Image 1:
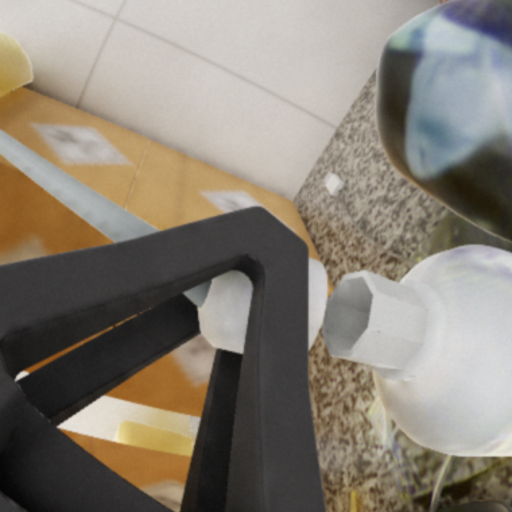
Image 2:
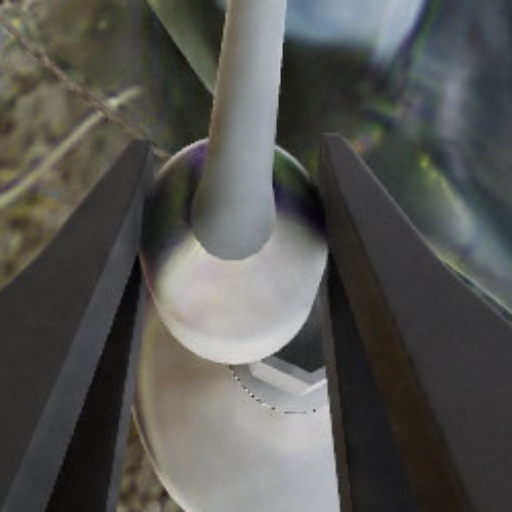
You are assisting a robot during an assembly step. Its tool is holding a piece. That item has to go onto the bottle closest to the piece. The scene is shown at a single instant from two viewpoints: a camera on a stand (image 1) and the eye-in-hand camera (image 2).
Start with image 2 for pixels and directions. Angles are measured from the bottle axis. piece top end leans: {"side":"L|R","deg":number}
{"side":"L","deg":4}
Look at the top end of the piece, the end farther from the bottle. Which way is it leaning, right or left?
Left
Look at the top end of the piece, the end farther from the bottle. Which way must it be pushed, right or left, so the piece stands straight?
Right
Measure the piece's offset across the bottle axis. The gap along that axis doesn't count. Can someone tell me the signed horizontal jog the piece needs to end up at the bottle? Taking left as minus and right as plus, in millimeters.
+11 mm
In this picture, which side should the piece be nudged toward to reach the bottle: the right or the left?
It should be nudged toward the right.
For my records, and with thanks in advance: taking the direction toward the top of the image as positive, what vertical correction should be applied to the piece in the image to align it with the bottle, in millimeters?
-4 mm
